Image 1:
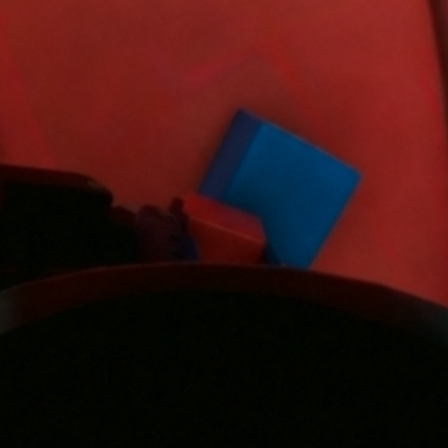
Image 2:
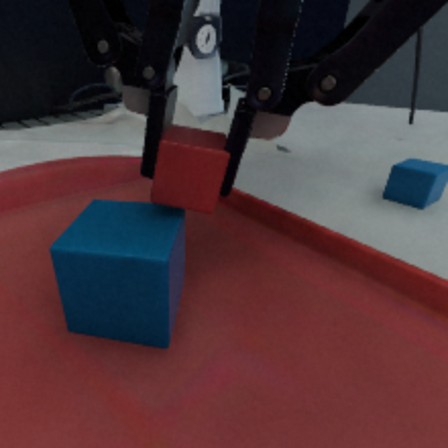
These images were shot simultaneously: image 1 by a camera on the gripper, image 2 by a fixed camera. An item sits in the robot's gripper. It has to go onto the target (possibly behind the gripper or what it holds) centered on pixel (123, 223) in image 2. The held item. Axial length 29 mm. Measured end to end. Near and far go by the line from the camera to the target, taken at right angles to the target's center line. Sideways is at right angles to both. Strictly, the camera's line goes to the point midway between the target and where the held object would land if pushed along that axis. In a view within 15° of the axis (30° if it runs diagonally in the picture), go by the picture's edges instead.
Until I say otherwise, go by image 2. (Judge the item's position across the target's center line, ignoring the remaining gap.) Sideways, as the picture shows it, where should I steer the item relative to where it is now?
Further left

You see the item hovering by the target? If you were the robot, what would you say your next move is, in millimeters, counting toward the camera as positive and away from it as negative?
+17.4 mm

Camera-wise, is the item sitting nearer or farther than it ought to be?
farther

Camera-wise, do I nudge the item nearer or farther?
nearer

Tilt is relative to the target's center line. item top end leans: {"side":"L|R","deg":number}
{"side":"R","deg":11}

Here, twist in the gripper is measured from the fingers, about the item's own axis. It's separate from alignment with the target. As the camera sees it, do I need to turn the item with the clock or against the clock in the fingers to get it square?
with

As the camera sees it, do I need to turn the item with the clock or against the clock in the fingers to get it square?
with

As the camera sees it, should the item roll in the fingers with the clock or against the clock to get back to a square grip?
with the clock

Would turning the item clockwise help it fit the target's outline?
Yes.

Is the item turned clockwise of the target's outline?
No.

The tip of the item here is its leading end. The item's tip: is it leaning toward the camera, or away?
away
